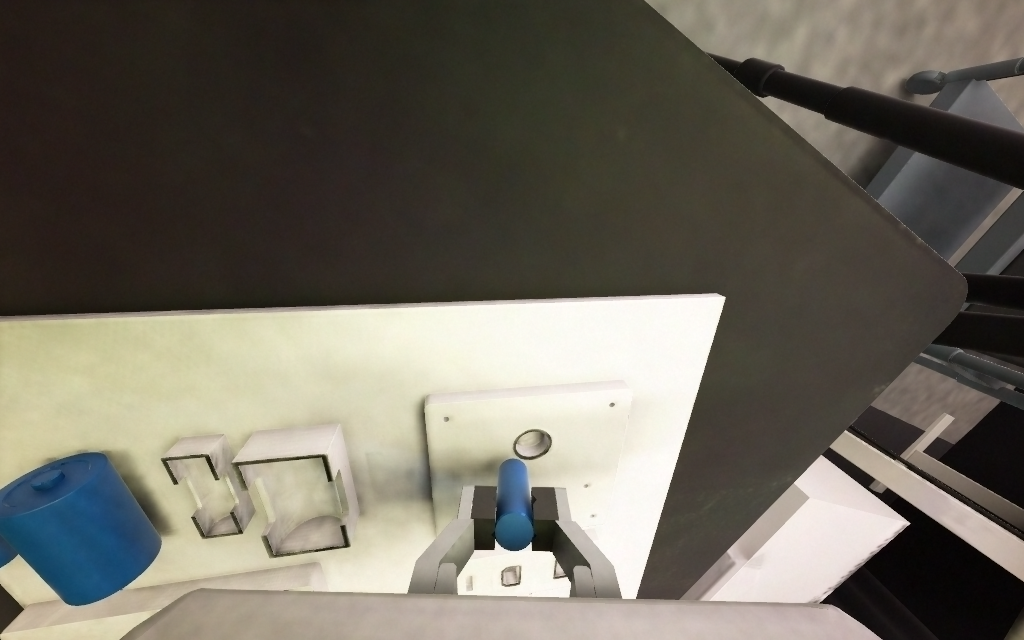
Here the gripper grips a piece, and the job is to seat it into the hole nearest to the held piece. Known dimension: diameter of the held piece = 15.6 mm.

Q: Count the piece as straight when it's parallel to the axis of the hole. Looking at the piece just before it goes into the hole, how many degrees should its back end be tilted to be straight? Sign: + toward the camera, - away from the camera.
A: -25°
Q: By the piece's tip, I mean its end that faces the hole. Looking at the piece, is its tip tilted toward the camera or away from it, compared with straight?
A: away
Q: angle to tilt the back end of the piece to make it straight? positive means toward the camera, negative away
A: -25°
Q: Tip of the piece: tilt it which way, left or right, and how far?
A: 4° to the left
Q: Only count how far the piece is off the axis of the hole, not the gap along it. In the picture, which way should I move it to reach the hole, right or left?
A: right
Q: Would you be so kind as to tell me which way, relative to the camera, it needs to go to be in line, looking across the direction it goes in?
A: Toward the camera
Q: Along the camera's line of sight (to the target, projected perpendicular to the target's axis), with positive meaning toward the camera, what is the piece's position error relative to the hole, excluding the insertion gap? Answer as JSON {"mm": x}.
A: {"mm": -4.2}
